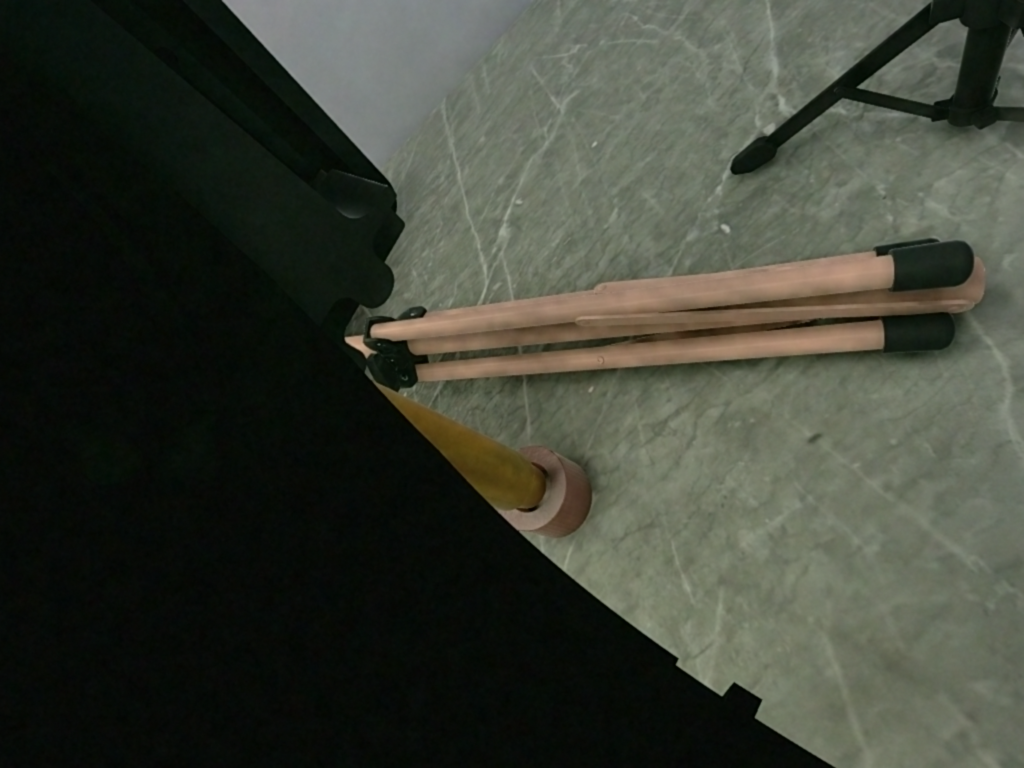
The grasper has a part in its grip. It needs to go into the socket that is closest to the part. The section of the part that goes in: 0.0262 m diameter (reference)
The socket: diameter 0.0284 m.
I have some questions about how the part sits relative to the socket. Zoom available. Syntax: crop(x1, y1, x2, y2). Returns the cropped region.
crop(420, 430, 580, 590)
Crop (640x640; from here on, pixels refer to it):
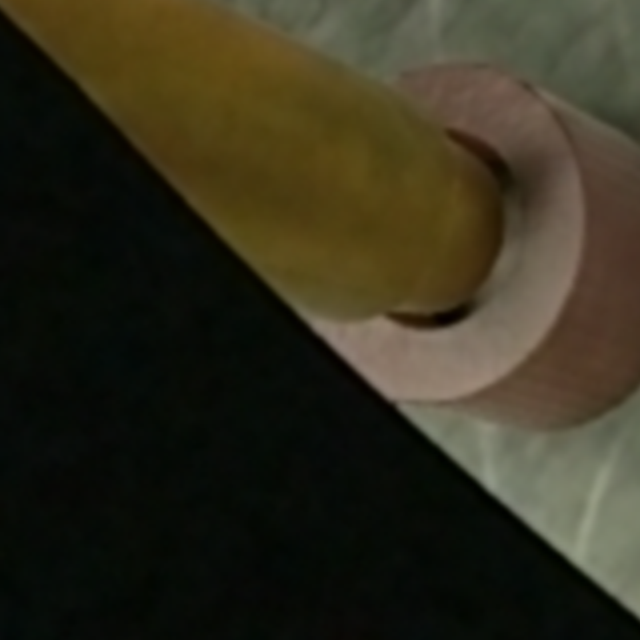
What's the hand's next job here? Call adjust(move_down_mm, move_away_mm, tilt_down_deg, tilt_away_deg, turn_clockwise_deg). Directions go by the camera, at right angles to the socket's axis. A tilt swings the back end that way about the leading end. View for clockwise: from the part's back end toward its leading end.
adjust(-0.1, 1.7, -1, 3, 0)
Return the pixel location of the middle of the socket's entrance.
[432, 227]
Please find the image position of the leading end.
[433, 228]
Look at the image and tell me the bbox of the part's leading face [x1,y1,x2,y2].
[361, 144, 508, 314]
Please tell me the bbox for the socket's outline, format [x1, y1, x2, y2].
[349, 127, 521, 330]
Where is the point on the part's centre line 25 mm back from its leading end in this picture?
[338, 195]
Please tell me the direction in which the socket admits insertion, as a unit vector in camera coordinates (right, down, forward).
[0.54, 0.36, 0.76]
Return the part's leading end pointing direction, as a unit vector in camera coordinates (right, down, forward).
[0.51, 0.34, 0.79]
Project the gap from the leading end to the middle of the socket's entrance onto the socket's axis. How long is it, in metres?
0.003 m
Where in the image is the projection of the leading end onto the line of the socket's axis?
[423, 223]
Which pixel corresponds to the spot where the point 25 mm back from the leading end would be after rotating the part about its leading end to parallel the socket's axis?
[332, 190]
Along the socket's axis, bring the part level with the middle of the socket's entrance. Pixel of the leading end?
[442, 231]
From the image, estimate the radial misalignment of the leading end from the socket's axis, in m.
0.002
